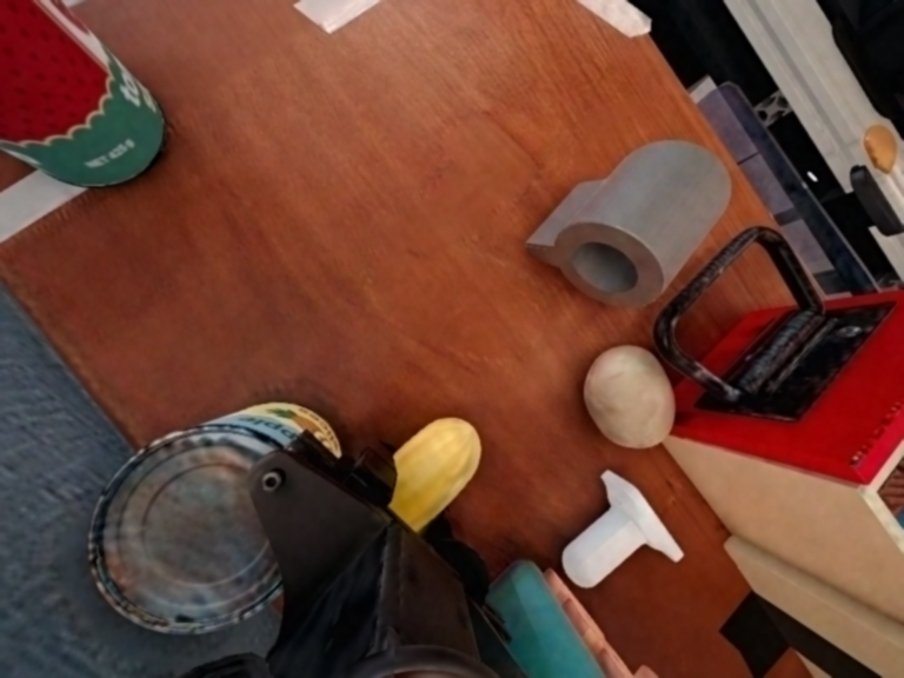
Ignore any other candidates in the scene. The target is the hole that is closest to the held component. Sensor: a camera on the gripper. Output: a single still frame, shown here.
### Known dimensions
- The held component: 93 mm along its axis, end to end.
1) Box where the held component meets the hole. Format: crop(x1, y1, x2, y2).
crop(350, 170, 830, 650)
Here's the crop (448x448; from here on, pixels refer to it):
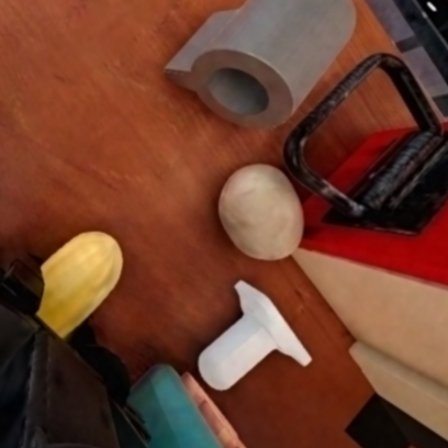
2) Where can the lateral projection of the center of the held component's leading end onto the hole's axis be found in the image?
(114, 241)
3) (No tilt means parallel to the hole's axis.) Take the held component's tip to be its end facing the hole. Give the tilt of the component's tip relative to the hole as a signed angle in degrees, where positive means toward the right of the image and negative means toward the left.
+7°
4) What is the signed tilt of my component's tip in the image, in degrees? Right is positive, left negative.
7°
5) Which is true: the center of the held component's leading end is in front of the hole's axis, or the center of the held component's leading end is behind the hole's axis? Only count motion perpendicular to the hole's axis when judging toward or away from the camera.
in front
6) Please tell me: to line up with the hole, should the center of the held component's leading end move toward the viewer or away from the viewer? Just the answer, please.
away
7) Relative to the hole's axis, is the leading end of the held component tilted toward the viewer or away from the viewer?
toward
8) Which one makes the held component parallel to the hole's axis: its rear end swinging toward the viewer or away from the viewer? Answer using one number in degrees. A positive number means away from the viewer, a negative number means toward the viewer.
-21
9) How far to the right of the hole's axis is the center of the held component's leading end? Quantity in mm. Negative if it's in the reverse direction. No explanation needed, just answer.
0.1
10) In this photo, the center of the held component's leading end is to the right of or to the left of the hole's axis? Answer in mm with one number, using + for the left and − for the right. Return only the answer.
-0.1
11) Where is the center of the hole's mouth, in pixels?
(235, 92)
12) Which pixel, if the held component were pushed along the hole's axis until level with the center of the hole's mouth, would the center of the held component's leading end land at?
(238, 89)
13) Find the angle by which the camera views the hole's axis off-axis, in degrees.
54
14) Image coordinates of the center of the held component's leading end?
(114, 241)
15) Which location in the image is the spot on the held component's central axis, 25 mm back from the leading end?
(77, 276)
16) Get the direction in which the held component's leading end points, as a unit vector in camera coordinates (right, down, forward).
[0.67, -0.71, -0.22]
